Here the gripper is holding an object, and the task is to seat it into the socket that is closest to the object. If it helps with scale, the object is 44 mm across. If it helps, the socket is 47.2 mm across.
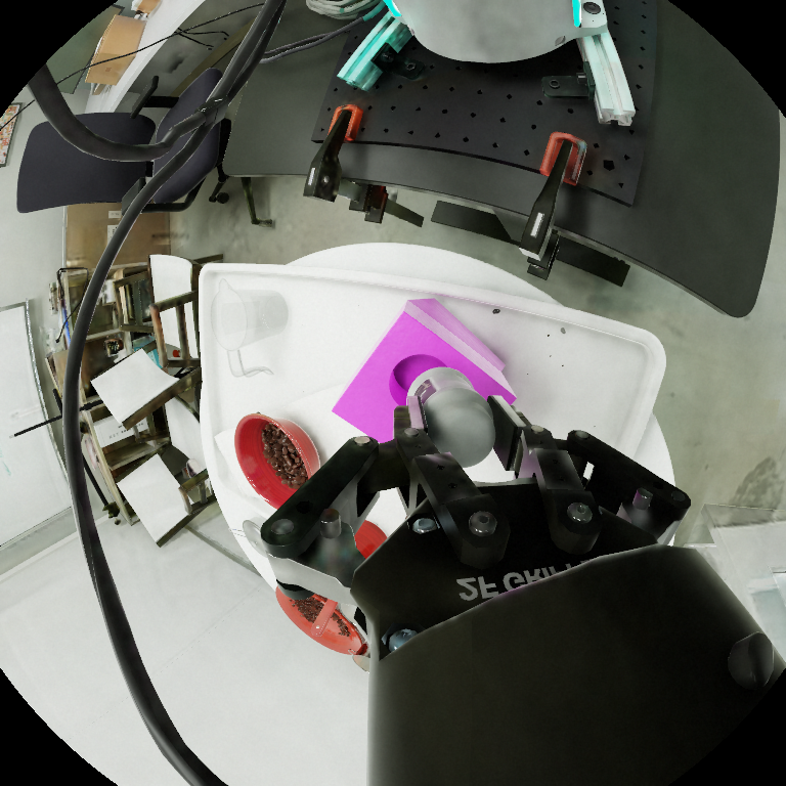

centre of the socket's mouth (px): x=421, y=385
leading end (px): x=441, y=401
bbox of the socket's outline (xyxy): [389, 354, 452, 413]
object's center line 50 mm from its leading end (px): x=456, y=426
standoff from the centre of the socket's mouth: 34.7 mm
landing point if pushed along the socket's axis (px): x=438, y=381
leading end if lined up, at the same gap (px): x=420, y=405
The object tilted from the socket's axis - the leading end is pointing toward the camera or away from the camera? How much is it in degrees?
away, 11°
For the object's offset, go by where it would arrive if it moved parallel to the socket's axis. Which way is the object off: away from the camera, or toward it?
toward
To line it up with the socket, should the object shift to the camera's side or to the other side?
the other side
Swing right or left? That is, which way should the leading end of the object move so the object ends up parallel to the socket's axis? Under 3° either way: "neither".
right
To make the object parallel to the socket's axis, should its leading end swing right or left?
right
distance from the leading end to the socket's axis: 13.3 mm
